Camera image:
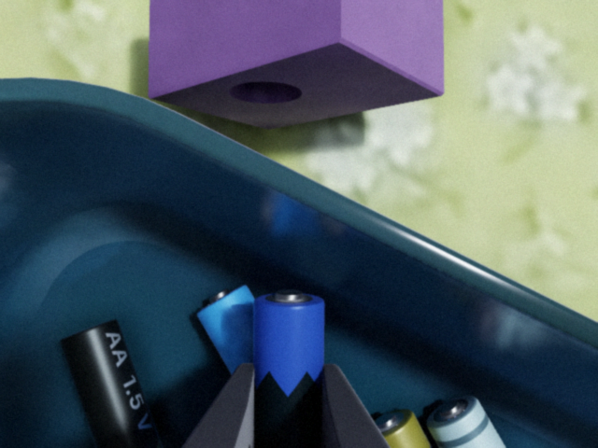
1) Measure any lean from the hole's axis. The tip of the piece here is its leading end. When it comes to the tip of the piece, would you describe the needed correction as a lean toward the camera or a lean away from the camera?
Away
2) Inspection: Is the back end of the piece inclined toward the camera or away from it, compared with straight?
The back end is inclined 6° away from the camera.
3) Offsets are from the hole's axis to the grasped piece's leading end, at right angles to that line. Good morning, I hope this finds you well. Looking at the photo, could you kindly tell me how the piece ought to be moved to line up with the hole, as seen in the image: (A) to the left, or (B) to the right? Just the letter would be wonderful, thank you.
A
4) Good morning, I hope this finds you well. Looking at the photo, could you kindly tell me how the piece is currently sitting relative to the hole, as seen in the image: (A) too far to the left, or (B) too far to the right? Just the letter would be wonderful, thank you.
B
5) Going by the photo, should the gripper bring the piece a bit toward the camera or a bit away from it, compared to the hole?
A bit away from the camera, 2.8 mm.
